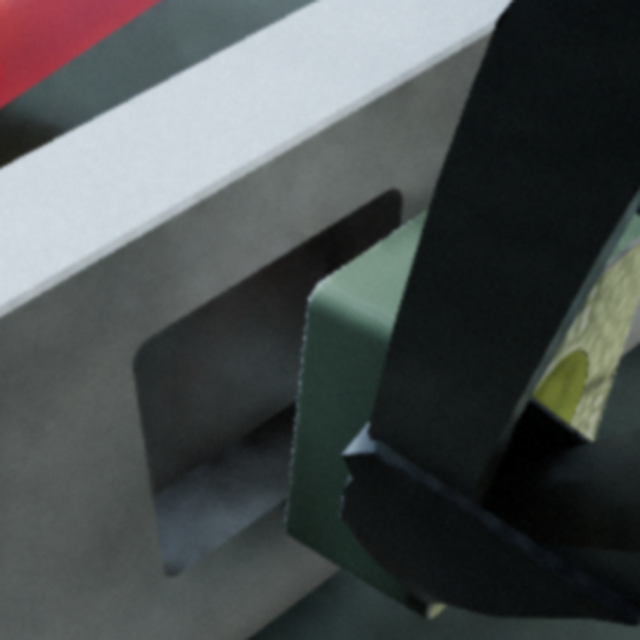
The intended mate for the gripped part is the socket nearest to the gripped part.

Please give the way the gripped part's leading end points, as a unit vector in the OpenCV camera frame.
[-0.72, -0.46, 0.53]

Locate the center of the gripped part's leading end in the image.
(389, 351)

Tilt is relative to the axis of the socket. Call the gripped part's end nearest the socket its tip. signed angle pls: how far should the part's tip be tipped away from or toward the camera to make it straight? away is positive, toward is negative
+5.9°

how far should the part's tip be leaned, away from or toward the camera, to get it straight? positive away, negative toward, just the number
+5.9°

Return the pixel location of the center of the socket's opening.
(278, 392)

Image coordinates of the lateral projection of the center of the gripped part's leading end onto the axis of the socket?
(309, 413)

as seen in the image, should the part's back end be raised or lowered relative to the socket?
it should be lowered.

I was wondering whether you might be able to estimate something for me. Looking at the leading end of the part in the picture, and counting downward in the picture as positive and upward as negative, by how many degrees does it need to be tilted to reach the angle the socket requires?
-5.9°

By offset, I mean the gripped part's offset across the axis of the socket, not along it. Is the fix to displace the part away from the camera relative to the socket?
No

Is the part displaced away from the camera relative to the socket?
Yes

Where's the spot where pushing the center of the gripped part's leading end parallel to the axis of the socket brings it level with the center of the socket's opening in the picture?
(357, 331)

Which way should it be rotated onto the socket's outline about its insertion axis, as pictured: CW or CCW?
CCW

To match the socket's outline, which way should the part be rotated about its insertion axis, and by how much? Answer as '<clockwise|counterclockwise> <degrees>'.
counterclockwise 7.6

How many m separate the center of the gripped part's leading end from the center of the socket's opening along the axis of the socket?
0.0053 m

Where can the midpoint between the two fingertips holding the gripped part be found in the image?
(460, 393)
